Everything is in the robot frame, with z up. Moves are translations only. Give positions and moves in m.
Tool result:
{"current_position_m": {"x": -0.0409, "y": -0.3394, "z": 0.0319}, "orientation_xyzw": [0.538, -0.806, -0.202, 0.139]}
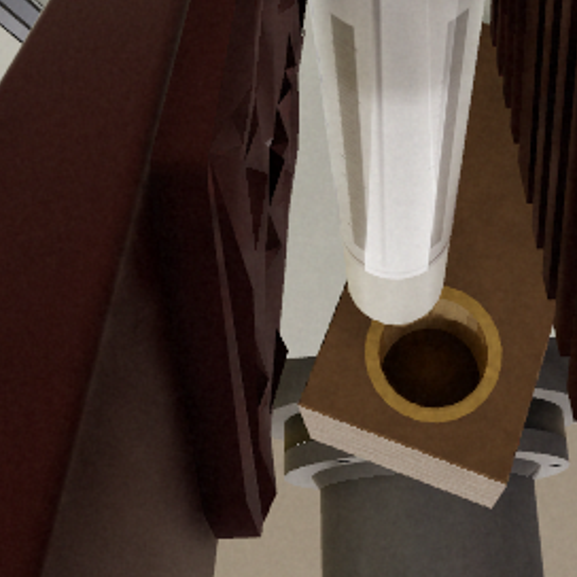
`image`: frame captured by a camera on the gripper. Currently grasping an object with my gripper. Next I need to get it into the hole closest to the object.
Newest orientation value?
[0.538, -0.806, -0.202, 0.139]

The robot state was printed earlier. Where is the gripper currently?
{"x": -0.0409, "y": -0.3394, "z": 0.0319}
